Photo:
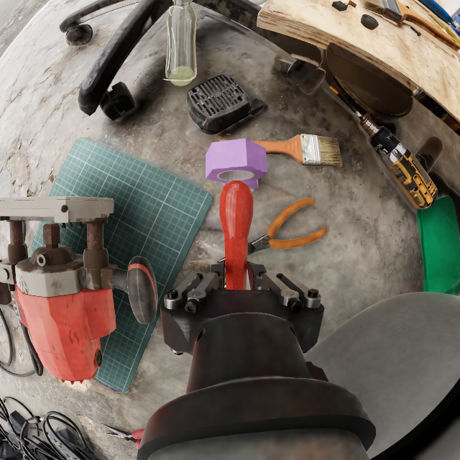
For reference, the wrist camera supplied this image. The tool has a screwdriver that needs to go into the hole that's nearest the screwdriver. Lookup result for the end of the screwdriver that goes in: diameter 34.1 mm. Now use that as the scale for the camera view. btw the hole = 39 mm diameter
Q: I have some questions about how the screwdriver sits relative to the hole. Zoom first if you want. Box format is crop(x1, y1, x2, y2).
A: crop(120, 140, 320, 340)
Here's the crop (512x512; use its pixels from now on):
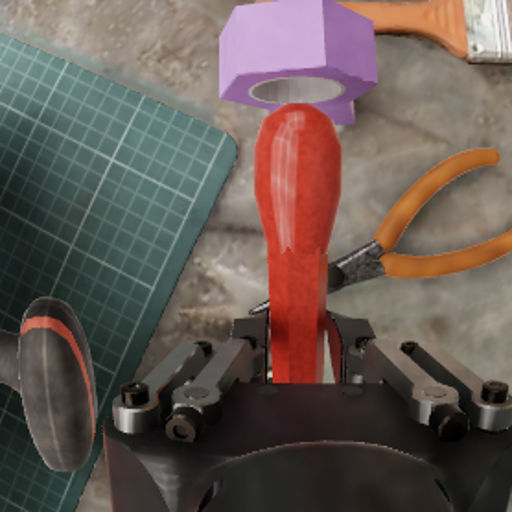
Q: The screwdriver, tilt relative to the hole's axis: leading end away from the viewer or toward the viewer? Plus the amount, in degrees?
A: Toward, 1°
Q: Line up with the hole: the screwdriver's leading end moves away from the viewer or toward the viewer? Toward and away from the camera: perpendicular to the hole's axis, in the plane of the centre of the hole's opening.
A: Away
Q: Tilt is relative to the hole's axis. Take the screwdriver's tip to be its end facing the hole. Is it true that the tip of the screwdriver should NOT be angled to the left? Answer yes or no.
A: no
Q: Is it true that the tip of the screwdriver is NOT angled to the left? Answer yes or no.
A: yes
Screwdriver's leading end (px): [297, 107]
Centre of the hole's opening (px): [296, 91]
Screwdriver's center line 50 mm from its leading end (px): [298, 233]
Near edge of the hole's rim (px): [296, 77]
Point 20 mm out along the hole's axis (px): [298, 135]
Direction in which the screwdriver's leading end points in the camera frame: [0.00, -1.00, 0.04]
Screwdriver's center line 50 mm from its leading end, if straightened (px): [301, 233]
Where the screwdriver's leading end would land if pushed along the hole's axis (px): [296, 74]
